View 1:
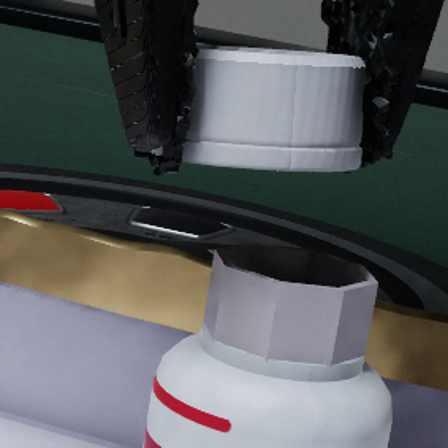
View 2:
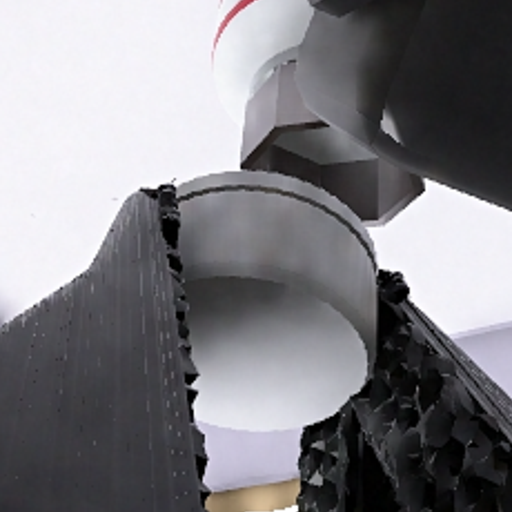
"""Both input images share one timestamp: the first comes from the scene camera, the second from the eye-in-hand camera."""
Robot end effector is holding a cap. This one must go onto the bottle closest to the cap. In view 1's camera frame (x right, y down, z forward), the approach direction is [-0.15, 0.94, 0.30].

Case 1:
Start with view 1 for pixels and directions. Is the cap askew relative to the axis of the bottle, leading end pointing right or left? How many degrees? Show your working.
Leading end at (255, 160)
10 mm back along its center line: (260, 89)
If it were straight, that would be at (266, 90)
The difference has a component of 6.7 px left
At about 7.13 px/mm, that's 6.7 / 7.13 = 0.9 mm
Its rear end leans asin(0.9 / 10) = 5° that way, so its leading end points right
=> right, 5 deg
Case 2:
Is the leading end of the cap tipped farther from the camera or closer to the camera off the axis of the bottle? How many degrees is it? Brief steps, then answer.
If it were straight, the cap would be seen about 79° from end-on
It's seen about 85° from end-on
Its rear end leans 85 - 79 = 6° farther from the camera, so its leading end points closer to the camera
=> closer, 6 deg
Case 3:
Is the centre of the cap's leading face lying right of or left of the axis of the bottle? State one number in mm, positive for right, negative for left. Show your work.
Leading end at (255, 160), bottle at (295, 265)
Gap along the axis ≈ 15.1 mm
Pushed straight on, it lands at (238, 263)
Its miss has a component of 57.2 px left
Scale that way ≈ 6.91 px/mm
Offset = 57.2 / 6.91 = 8.3 mm
=> -8.3
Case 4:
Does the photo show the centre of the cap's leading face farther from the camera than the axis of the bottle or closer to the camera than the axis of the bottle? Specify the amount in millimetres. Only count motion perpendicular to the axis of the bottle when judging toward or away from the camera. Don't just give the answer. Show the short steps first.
View 1: leading end at (255, 160), bottle at (295, 265)
View 2: leading end at (253, 257), bottle at (331, 178)
Let g be the gap along the axis, d the offset away from view 1's camera, and s the offset to the right in view 1
s ≈ -8.3 mm
In view 1 it looks 13.6 mm out along the axis: 0.97 g + 0.24 d = 13.6
In view 2 it looks -9.1 mm across the axis (right is positive): 0.69 d + 0.72 s = -9.1
Solving: g = 15.1 mm, d = -4.5 mm
=> closer, 4.5 mm
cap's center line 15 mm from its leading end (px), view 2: (243, 356)
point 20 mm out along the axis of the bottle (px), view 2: (327, 308)
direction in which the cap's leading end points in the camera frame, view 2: [0.15, -0.62, 0.77]
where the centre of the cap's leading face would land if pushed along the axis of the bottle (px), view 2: (262, 163)
